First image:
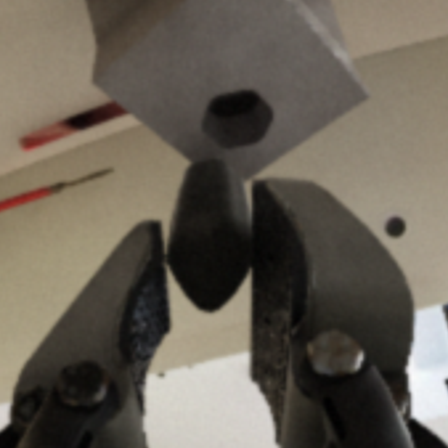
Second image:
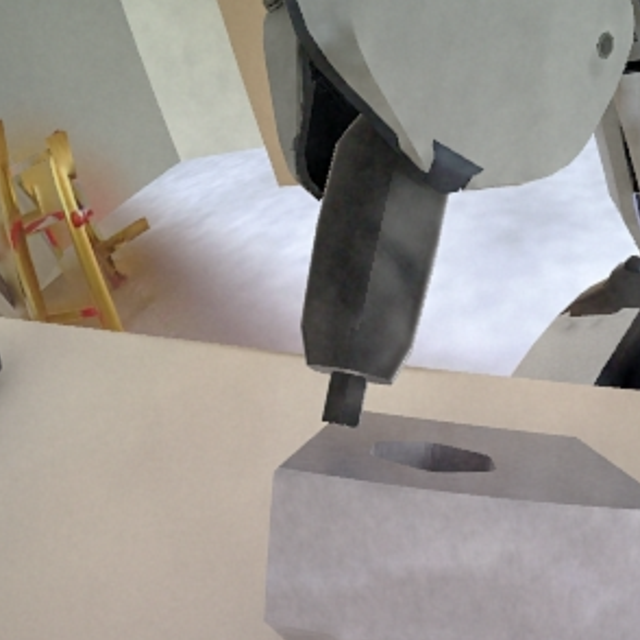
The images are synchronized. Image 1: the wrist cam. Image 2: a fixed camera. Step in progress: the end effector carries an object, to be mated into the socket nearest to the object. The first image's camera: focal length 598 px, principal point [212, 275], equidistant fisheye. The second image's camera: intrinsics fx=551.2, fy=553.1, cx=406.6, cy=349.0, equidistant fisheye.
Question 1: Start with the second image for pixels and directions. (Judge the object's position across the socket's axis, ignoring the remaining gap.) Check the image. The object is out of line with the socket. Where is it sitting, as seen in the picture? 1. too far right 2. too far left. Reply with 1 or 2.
2

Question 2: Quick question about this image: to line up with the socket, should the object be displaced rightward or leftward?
It should be displaced rightward.

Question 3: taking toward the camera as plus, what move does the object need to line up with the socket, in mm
-4 mm

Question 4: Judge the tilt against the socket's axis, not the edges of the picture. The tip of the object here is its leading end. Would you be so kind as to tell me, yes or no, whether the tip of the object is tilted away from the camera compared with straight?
No

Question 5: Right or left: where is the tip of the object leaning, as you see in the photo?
left
